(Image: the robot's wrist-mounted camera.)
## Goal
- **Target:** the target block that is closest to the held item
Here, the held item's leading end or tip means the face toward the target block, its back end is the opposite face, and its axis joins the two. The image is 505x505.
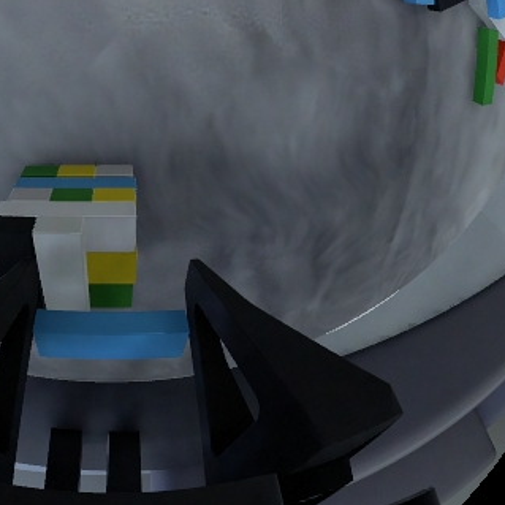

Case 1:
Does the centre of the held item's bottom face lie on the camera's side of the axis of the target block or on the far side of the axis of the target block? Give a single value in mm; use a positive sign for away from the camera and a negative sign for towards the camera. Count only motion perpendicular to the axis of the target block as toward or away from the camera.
8.1
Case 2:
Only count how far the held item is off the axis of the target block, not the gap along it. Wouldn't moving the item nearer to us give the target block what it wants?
Yes
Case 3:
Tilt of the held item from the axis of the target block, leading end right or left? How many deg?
0.7° left
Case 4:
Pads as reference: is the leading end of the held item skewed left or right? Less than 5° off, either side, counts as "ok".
ok
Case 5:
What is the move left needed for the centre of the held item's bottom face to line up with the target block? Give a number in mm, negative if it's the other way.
-0.2
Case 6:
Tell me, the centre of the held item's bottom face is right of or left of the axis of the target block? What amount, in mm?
0.2 mm left
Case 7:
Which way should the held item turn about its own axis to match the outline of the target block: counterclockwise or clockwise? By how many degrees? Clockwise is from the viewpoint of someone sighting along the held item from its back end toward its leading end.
1.7° counterclockwise
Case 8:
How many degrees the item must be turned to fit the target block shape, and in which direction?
1.7° counterclockwise
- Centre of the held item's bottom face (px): (110, 324)
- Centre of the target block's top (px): (112, 269)
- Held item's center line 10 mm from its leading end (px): (111, 347)
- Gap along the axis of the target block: 20.5 mm
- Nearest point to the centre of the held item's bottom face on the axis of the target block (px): (111, 310)
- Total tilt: 0.7°
